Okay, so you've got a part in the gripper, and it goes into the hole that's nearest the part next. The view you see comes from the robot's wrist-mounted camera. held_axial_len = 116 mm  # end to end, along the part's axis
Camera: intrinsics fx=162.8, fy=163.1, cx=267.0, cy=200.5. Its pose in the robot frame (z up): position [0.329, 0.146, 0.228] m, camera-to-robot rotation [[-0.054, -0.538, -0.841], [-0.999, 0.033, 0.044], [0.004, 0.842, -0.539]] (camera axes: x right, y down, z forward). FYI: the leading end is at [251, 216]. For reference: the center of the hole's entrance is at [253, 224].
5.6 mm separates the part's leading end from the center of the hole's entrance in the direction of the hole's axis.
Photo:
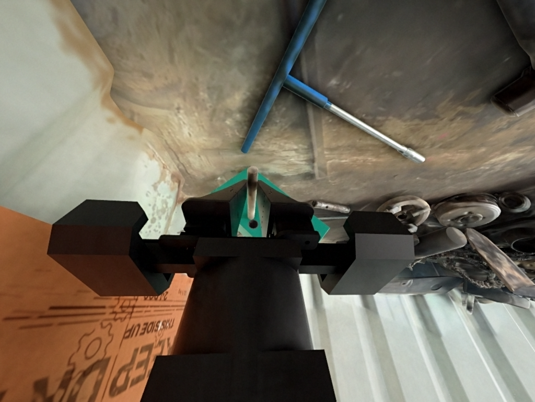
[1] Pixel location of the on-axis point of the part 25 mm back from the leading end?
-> [251, 210]
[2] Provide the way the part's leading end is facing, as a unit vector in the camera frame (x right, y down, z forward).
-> [-0.10, 0.46, 0.88]
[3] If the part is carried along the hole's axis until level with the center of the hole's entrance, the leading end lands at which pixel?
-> [250, 218]
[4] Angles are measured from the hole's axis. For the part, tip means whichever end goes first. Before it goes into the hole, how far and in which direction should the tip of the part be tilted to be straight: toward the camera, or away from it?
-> 5° toward the camera
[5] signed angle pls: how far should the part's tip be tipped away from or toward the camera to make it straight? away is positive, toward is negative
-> -5°
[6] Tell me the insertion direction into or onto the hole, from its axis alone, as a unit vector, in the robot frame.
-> [-0.99, 0.16, 0.00]
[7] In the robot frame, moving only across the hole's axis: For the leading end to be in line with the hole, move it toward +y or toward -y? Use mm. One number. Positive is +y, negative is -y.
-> -4.0
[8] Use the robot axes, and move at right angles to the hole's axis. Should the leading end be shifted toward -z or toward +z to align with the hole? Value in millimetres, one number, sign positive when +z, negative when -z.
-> 9.8
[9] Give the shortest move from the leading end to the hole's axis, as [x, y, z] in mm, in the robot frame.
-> [-0.6, -4.0, 9.8]
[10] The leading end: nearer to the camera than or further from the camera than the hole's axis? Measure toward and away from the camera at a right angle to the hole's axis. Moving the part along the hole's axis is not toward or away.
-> further
